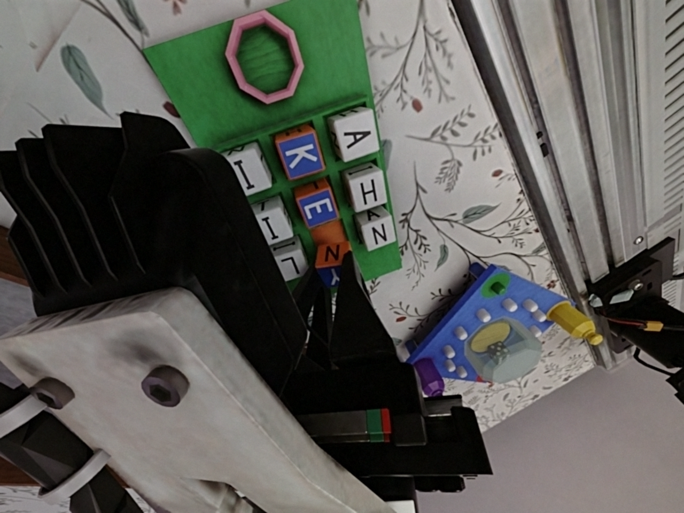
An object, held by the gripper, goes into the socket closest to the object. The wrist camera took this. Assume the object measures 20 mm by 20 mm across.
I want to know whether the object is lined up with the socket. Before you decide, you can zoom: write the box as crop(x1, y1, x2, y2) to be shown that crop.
crop(280, 200, 380, 300)
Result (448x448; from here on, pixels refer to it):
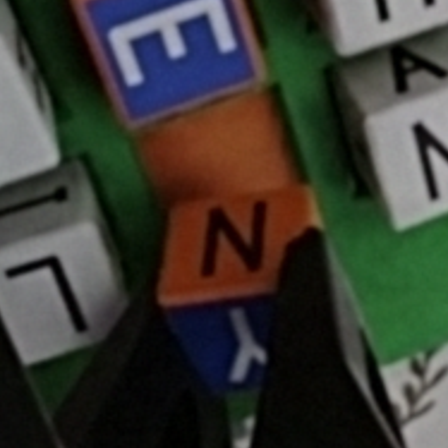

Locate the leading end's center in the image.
[256, 242]

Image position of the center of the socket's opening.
[225, 177]

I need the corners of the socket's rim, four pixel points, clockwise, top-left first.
[125, 139], [277, 83], [317, 212], [177, 264]

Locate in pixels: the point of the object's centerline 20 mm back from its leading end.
[248, 344]

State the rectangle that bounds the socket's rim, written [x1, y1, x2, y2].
[125, 83, 317, 264]

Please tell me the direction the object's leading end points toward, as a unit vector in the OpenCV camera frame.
[0.04, -0.68, 0.73]

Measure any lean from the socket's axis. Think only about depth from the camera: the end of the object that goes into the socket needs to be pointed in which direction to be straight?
Away from the camera

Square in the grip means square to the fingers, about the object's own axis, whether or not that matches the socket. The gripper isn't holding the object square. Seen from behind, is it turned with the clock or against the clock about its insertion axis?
It's turned with the clock.

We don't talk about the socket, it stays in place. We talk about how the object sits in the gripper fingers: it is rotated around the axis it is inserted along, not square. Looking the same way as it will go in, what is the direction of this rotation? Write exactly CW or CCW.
CW

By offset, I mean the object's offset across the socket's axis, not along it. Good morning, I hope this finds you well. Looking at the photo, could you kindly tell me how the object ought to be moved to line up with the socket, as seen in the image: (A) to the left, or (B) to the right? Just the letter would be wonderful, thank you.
A

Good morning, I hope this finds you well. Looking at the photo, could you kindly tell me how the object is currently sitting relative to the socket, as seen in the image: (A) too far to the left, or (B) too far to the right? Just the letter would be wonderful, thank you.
B

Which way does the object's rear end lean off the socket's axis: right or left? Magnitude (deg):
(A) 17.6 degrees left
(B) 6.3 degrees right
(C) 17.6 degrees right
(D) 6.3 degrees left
A

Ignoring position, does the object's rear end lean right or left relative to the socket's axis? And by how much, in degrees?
left, 17.6 degrees

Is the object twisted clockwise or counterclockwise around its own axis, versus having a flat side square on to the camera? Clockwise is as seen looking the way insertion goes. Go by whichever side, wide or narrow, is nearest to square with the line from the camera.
counterclockwise

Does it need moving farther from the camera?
No.

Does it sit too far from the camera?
Yes.

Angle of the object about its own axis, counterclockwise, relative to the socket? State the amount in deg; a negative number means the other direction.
-2.1

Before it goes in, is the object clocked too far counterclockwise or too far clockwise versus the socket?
clockwise
